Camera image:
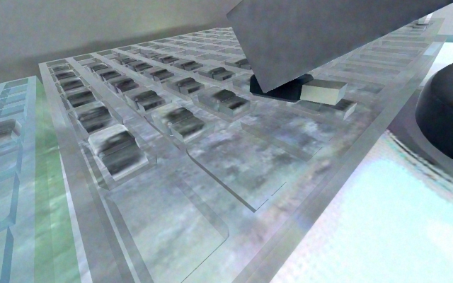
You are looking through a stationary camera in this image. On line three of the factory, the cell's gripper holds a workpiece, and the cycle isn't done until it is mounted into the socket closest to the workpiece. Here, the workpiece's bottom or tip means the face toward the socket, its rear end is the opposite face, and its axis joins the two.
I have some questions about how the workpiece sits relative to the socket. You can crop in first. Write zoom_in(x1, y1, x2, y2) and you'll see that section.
zoom_in(190, 40, 410, 260)
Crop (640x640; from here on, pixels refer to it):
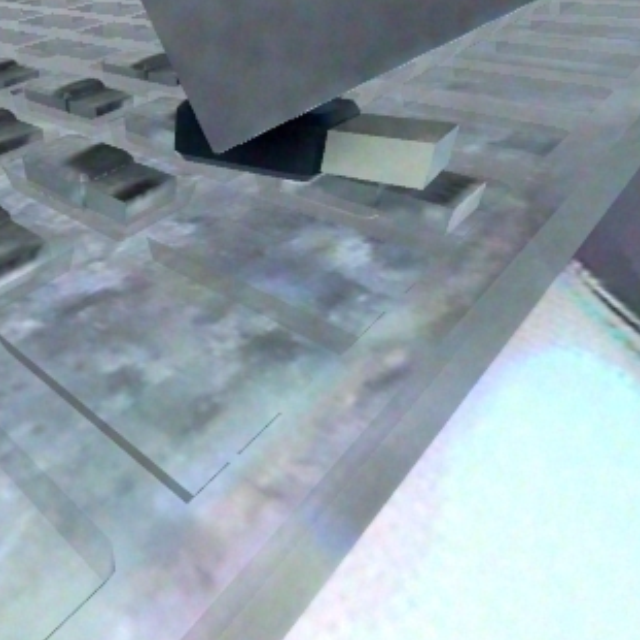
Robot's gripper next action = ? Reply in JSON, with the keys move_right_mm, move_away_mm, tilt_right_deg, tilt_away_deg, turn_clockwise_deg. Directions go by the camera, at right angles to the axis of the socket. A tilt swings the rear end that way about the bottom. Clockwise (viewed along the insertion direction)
{"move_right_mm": -1.7, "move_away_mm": 2.0, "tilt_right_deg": -2, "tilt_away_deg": -10, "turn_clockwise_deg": 9}
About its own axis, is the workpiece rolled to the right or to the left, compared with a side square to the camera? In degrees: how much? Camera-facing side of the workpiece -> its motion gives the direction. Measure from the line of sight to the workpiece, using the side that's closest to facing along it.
19.5° left
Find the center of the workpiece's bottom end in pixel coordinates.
(299, 166)
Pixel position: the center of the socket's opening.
(275, 245)
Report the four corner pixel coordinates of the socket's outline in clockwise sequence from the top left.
(137, 231), (220, 185), (436, 260), (358, 336)
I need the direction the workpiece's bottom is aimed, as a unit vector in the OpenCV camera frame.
[0.00, 0.88, 0.48]
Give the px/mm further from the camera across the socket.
3.9
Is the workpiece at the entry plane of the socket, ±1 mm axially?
No
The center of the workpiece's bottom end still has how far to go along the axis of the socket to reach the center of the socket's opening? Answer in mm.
12.6 mm
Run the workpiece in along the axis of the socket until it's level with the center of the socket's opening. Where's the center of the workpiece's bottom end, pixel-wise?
(287, 254)
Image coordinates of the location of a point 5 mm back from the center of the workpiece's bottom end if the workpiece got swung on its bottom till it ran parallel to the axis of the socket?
(304, 125)
